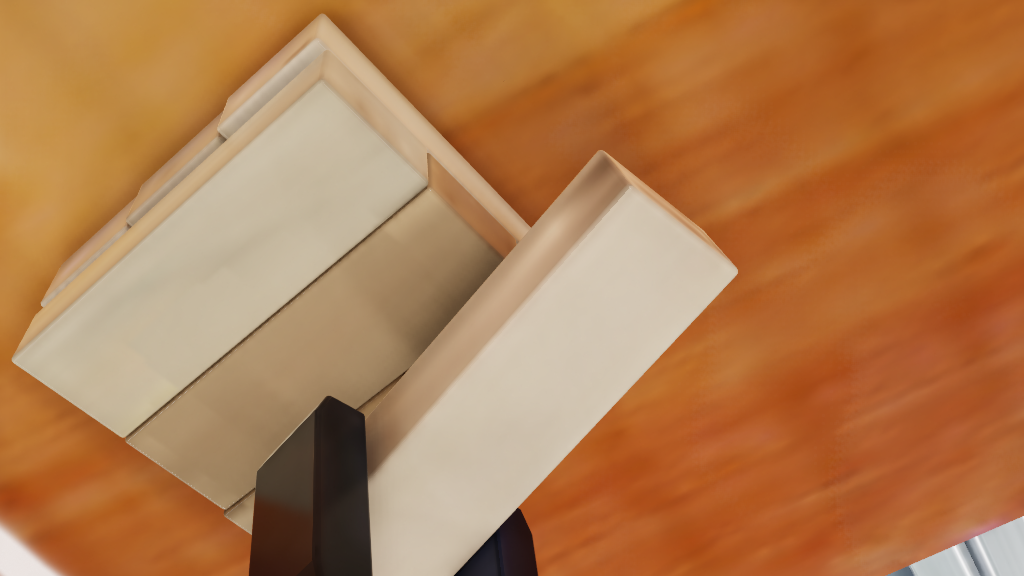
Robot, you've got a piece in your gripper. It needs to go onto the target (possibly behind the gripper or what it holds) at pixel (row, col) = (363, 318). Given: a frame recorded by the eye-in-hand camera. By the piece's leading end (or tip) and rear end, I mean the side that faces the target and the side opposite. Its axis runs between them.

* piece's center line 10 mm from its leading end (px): (512, 397)
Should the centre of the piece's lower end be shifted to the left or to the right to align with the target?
left
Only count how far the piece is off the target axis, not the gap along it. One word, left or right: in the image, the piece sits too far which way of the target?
right
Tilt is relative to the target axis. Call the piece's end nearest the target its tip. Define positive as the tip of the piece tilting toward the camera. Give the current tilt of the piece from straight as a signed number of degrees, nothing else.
-3
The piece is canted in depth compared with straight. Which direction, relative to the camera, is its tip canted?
Away from the camera
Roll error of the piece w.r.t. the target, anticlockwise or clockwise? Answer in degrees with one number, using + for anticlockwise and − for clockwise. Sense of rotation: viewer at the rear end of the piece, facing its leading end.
8
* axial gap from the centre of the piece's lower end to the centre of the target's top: 14 mm
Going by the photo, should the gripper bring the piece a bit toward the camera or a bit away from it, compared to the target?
A bit away from the camera, 9 mm.
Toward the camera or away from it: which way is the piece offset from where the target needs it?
Toward
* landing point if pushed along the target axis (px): (492, 317)
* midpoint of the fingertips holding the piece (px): (403, 491)
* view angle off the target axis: 35 degrees
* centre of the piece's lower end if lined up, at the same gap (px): (313, 412)
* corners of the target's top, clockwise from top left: (120, 442), (429, 184), (527, 280), (225, 514)
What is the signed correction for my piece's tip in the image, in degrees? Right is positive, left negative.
7°
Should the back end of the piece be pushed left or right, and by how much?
Left, 7°
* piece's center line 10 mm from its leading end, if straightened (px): (504, 400)
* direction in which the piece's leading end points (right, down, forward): [-0.22, -0.47, 0.86]
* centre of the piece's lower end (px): (499, 363)
